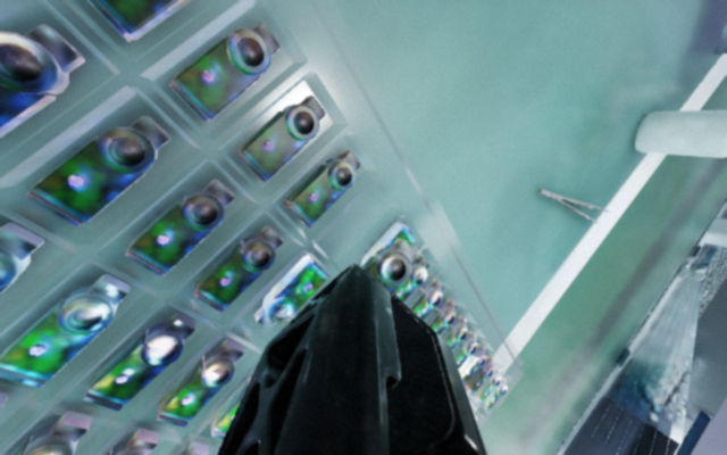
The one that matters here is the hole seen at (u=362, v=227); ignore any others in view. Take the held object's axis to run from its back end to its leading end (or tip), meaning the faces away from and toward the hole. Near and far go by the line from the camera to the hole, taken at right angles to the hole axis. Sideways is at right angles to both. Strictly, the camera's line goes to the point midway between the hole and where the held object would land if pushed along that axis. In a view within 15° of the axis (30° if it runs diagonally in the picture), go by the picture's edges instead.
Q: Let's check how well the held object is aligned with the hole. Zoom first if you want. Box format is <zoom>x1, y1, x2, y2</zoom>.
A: <zoom>200, 140, 450, 390</zoom>
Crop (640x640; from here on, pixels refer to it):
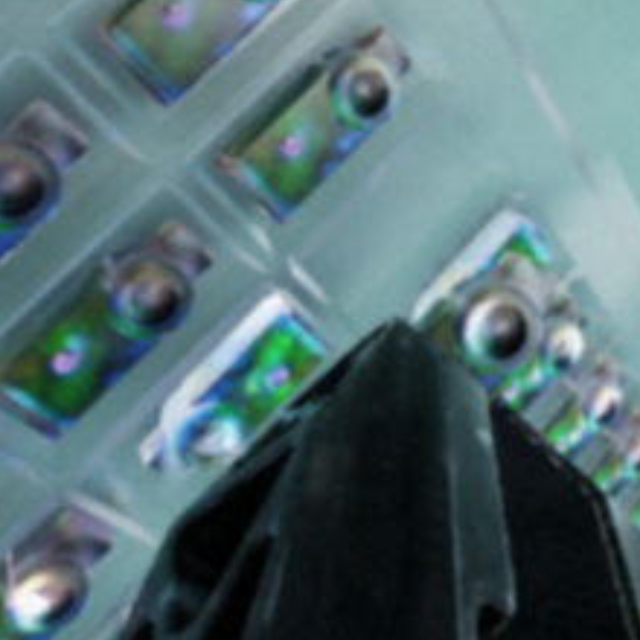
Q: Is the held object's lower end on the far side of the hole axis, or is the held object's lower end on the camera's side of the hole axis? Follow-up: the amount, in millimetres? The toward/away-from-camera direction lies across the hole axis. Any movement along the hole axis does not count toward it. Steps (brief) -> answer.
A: Leading end at (445, 351), hole at (417, 224)
Gap along the axis ≈ 24.5 mm
Pushed straight in, it lands at (365, 285)
Its miss has a component of 6.8 px towards the camera
Scale that way ≈ 4.85 px/mm
Offset = 6.8 / 4.85 = 1.4 mm
Answer: Camera's side, 1.4 mm
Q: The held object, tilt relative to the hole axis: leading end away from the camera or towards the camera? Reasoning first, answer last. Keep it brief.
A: If it were straight, the held object would be seen about 44° from end-on
It's seen about 23° from end-on
Its back end leans 44 - 23 = 21° towards the camera, so its leading end points away from the camera
Answer: Away
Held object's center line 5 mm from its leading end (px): (456, 360)
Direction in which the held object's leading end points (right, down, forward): [-0.26, -0.08, 0.96]
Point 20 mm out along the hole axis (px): (486, 266)
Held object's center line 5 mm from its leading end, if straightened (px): (465, 367)
